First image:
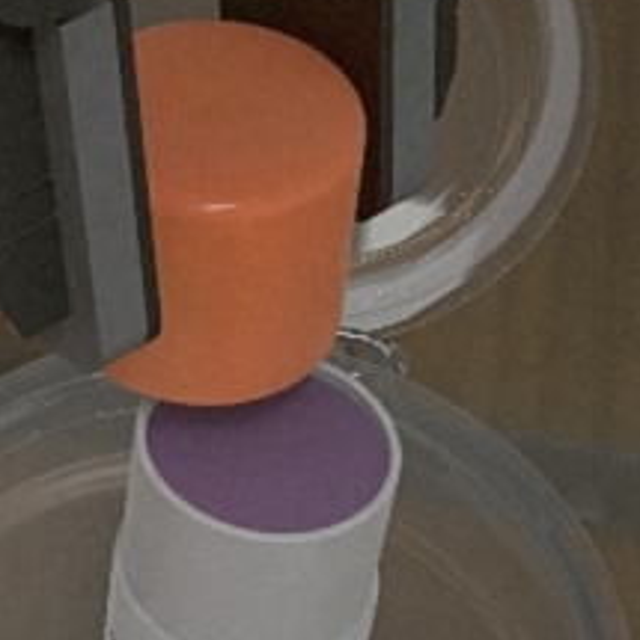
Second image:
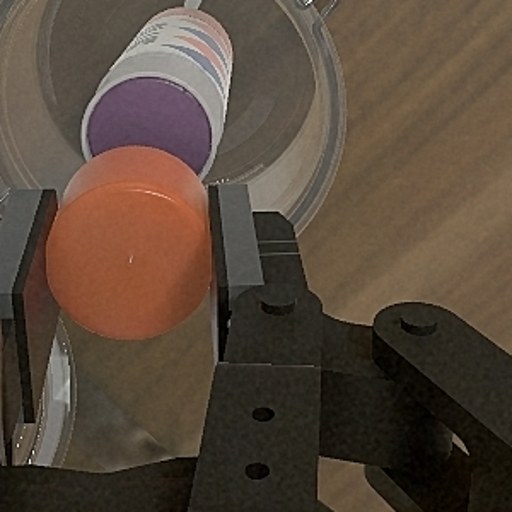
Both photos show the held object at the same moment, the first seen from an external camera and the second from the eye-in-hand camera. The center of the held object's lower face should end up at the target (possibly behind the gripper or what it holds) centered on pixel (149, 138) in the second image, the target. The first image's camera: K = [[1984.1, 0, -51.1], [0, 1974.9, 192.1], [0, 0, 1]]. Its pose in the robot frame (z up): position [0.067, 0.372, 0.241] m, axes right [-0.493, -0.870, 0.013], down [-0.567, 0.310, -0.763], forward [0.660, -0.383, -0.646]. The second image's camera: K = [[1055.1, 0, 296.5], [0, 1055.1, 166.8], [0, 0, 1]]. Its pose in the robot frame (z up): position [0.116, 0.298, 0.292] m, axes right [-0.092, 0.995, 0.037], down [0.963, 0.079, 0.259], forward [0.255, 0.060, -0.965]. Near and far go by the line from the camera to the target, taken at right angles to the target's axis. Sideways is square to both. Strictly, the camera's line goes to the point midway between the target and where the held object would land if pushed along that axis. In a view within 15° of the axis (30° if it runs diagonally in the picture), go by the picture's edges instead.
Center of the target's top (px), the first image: (267, 438)
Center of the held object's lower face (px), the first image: (199, 300)
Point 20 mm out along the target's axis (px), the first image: (293, 283)
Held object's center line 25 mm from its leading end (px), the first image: (214, 105)
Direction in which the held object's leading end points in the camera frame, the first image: [0.03, 0.73, 0.68]
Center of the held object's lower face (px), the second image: (136, 218)
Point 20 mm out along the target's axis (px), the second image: (137, 166)
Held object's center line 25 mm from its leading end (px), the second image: (129, 264)
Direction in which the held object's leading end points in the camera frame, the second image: [-0.10, -0.24, 0.96]
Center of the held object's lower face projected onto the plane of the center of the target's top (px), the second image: (140, 208)
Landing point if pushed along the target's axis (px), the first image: (193, 346)
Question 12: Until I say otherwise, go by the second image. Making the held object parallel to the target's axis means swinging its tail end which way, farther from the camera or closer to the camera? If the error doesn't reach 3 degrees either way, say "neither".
neither
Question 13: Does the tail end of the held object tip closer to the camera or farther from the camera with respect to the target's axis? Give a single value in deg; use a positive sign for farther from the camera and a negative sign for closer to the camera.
-2
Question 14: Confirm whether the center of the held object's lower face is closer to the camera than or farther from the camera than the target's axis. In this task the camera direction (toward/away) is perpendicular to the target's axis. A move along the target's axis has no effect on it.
Farther
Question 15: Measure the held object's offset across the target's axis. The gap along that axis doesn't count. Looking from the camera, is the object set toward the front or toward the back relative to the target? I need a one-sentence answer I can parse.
It is set toward the back.
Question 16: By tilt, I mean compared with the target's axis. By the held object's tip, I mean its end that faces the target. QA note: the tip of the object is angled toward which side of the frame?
Left
